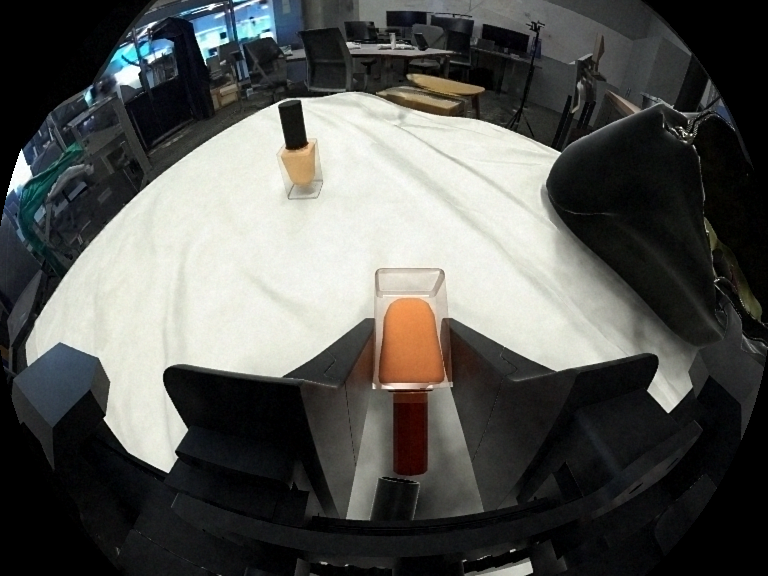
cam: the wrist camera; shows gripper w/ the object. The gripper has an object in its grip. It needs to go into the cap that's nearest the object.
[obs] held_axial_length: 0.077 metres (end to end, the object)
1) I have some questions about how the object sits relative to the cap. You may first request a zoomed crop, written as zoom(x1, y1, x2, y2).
zoom(330, 370, 490, 530)
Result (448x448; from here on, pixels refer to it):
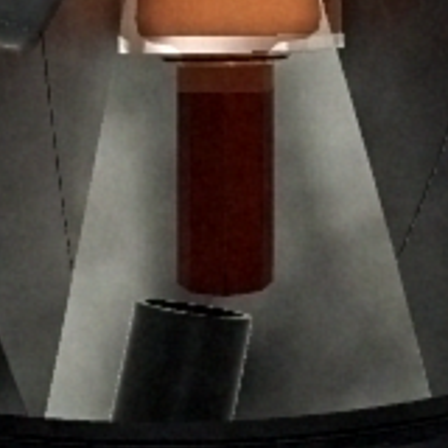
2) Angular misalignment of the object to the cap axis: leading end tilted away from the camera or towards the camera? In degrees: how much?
away, 14°
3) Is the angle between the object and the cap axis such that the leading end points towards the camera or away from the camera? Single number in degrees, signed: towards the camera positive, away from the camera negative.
-14
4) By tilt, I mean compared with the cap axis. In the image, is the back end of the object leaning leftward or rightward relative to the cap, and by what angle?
Leftward, 9°
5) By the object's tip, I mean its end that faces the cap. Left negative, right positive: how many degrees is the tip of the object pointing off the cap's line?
9°
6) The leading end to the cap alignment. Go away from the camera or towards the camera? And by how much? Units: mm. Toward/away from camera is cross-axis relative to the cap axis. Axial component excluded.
Can't tell exactly from this view: somewhere between 4.0 mm away and 22.0 mm away. A closer look or another angle would help.
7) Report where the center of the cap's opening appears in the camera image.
x=193, y=308
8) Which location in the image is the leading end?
x=225, y=282
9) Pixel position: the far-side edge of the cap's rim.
x=195, y=304
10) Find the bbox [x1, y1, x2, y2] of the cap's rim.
[144, 299, 243, 317]
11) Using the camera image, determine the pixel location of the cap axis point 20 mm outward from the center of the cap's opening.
x=217, y=179
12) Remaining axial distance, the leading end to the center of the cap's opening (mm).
5.0 mm
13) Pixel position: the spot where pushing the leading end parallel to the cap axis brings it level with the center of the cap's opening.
x=218, y=316
